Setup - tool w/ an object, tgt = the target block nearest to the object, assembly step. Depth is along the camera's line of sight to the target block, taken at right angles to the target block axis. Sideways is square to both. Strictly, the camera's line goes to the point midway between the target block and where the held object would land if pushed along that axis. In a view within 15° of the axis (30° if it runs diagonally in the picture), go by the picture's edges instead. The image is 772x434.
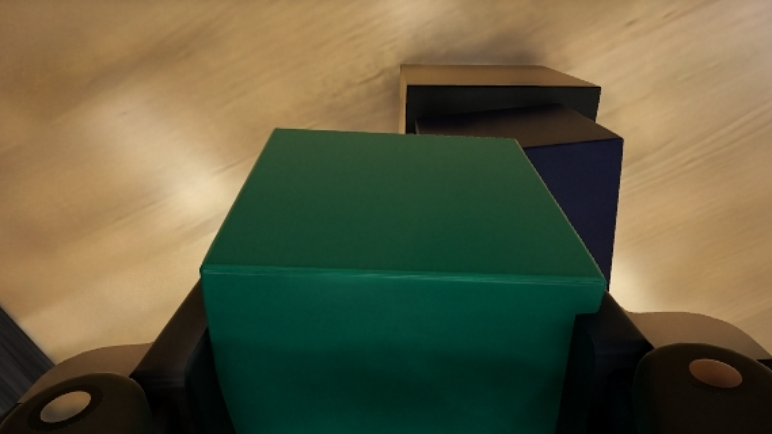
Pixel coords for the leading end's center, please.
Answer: [390, 239]
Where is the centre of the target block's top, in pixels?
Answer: [524, 237]
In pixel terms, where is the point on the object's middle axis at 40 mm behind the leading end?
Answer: [396, 389]
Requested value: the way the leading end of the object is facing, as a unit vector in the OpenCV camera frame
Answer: [-0.02, -0.53, 0.85]
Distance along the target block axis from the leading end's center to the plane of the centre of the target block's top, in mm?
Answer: 29.3 mm
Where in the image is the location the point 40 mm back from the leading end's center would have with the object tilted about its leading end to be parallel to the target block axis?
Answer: [396, 364]
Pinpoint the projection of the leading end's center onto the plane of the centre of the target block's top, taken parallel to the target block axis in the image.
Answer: [388, 191]
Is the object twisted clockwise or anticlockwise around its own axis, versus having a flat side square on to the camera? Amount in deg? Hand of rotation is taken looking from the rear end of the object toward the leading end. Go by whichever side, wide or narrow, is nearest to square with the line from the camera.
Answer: clockwise, 5 degrees
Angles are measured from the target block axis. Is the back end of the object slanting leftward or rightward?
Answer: It slants leftward.
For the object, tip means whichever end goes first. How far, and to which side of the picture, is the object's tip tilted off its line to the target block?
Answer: 2° to the right
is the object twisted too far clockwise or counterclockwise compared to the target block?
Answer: clockwise
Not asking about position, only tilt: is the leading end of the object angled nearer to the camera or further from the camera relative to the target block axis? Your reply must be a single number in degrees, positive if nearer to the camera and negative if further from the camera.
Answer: +6
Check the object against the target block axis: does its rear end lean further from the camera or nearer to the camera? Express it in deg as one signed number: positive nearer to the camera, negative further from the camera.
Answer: -6
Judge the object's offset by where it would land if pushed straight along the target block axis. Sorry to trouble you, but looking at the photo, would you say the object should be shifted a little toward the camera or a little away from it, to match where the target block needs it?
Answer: away
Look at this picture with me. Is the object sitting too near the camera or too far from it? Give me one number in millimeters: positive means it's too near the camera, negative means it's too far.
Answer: +26.1 mm
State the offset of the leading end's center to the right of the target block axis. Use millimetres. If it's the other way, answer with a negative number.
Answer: -29.0
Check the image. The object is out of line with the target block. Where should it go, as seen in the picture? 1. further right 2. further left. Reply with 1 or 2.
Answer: 1
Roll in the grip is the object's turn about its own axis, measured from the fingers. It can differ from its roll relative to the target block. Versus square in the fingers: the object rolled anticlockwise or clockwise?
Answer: clockwise
